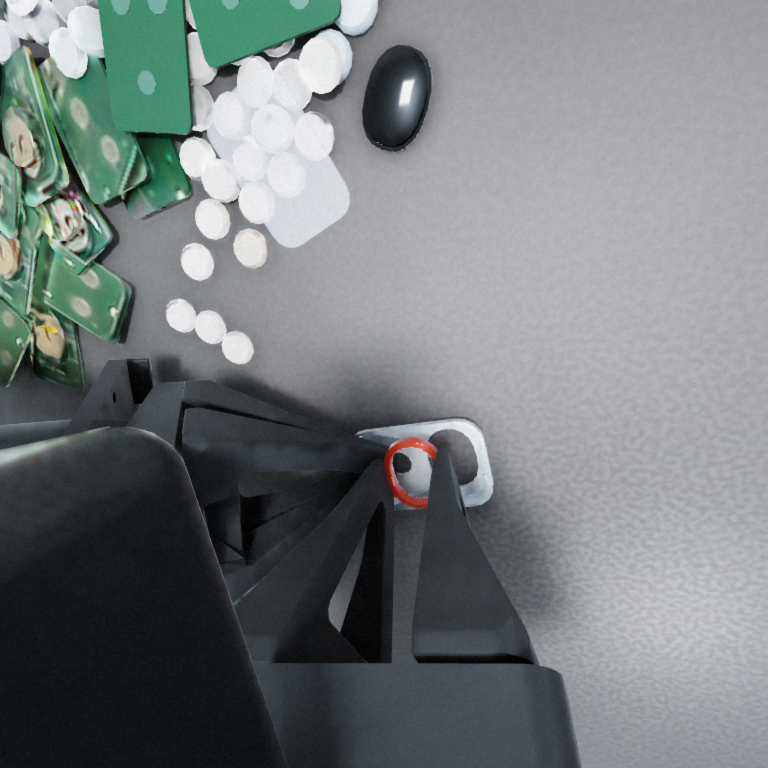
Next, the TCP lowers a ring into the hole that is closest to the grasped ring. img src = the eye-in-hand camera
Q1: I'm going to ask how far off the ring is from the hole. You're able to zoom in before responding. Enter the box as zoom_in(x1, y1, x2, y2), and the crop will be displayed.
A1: zoom_in(240, 320, 530, 610)
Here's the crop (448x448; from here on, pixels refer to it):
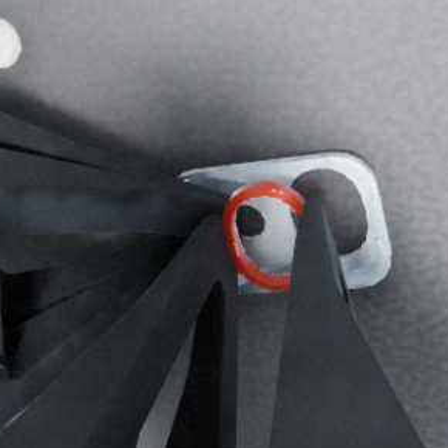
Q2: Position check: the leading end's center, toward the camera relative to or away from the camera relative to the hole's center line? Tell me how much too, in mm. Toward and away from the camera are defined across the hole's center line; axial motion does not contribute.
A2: toward, 2 mm
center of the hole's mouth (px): [275, 229]
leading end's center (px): [273, 232]
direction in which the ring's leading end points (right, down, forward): [0.21, -0.36, 0.91]
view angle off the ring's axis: 34°
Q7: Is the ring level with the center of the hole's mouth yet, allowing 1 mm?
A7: no
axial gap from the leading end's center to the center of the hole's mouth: 5 mm
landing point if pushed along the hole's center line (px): [276, 222]
